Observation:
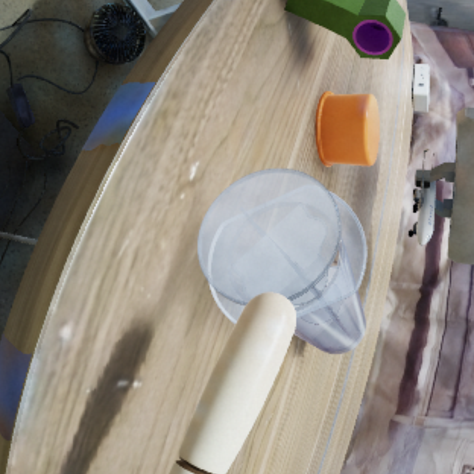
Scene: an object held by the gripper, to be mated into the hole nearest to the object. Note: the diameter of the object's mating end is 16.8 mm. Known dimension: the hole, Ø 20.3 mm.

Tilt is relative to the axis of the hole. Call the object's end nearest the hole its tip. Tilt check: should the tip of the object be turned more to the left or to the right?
left
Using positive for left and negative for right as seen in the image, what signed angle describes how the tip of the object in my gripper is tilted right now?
-3°
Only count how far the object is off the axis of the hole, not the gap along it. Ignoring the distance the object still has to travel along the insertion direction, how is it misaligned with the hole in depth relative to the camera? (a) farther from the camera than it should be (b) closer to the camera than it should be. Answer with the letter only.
a
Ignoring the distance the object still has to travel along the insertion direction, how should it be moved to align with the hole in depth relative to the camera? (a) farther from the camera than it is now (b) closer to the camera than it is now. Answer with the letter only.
b
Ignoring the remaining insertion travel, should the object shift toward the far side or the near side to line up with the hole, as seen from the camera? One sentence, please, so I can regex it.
It should shift toward the near side.
